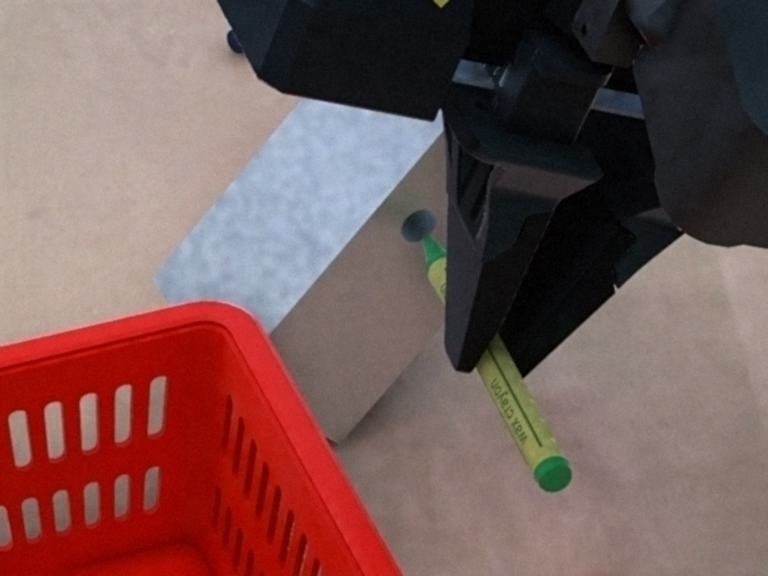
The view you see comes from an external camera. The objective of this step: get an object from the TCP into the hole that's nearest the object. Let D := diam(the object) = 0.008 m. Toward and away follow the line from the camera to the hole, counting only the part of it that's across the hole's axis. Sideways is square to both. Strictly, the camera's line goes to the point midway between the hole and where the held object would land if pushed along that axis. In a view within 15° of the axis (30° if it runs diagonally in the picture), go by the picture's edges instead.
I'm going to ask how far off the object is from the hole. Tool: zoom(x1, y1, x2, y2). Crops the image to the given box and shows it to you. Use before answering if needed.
zoom(380, 170, 480, 270)
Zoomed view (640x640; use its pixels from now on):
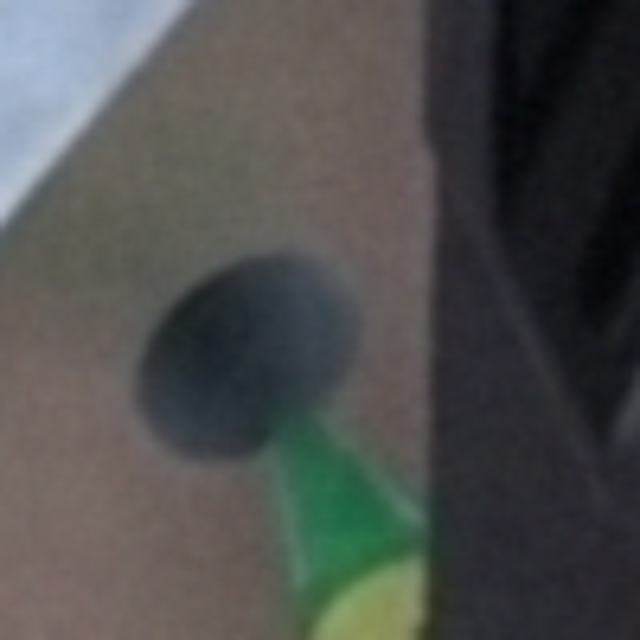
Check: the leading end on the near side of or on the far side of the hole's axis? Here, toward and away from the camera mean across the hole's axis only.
far side
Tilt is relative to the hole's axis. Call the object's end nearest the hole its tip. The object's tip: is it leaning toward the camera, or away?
away
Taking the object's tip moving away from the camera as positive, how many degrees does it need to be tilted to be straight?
-6°
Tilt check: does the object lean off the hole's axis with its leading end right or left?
right
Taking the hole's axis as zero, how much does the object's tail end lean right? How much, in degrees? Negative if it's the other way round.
-6
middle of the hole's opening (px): [248, 358]
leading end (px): [297, 433]
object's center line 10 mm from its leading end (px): [379, 586]
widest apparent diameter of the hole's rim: 253 px
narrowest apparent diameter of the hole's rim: 179 px
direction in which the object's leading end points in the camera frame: [-0.29, -0.57, 0.77]
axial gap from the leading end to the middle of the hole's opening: 3 mm
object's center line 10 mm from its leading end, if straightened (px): [417, 585]
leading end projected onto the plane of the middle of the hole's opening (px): [261, 387]
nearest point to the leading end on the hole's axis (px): [284, 403]
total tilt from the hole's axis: 9 degrees
